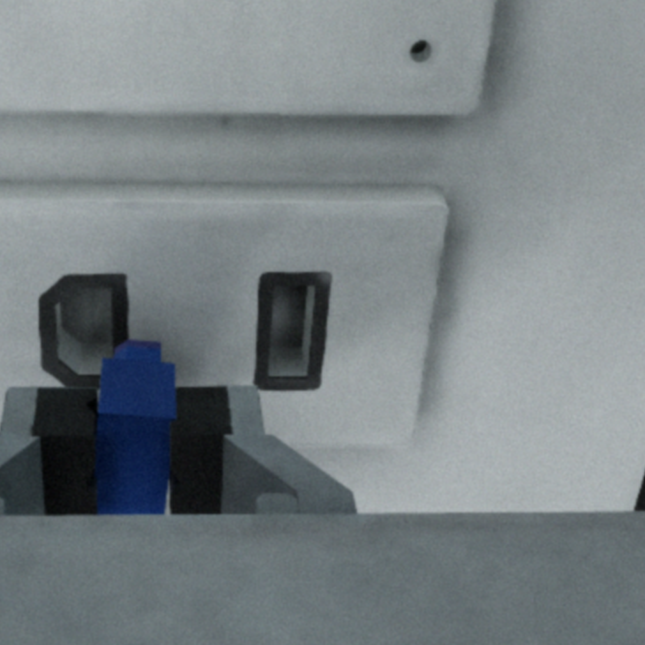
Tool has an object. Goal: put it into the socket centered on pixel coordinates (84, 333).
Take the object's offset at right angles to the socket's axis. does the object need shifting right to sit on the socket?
no
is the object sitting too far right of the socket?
yes
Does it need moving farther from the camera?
No.
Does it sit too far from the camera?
Yes.
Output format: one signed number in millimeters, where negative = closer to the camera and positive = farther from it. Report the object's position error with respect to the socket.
5.5
